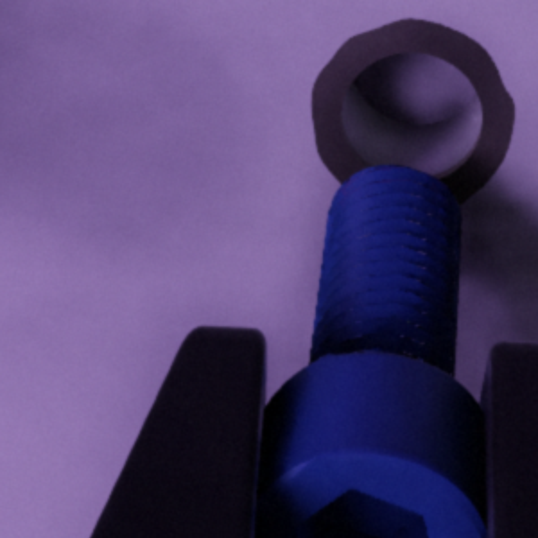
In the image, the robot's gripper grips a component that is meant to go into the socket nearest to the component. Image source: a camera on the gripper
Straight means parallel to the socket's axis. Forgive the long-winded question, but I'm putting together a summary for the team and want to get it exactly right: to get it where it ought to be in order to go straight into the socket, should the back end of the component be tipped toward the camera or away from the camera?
Toward
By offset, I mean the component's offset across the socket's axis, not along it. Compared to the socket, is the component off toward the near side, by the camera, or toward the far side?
Toward the far side, 5 mm.
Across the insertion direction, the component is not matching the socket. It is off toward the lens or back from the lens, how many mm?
Back from the lens, 5 mm.
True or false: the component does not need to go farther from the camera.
True
